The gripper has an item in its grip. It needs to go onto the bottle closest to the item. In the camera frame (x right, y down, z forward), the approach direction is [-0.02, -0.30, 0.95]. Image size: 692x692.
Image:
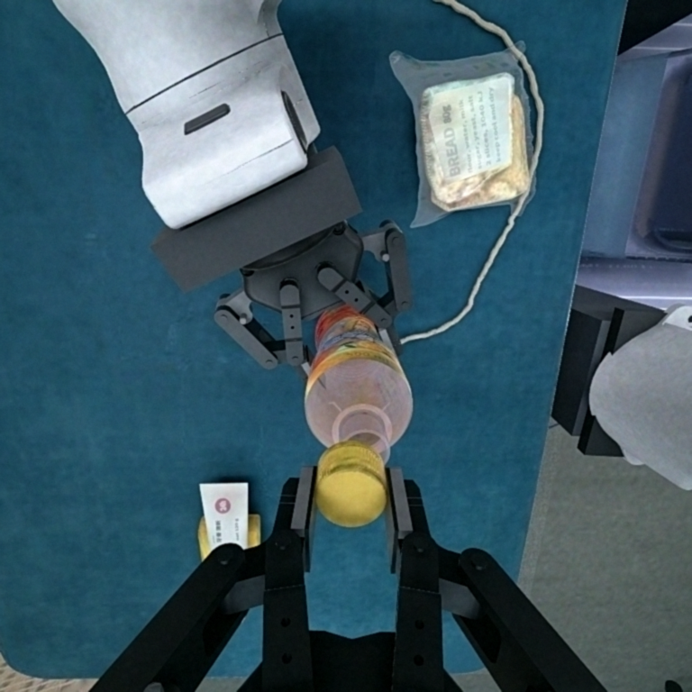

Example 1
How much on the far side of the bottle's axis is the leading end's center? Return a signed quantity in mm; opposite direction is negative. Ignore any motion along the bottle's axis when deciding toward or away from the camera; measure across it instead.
-0.9
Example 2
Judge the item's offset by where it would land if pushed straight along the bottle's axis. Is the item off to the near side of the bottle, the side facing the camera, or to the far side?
near
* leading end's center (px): x=350, y=470
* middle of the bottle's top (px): x=364, y=452
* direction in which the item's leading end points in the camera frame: [0.00, -0.29, 0.96]
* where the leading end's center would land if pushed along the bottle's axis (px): x=350, y=451
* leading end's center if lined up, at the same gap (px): x=366, y=470
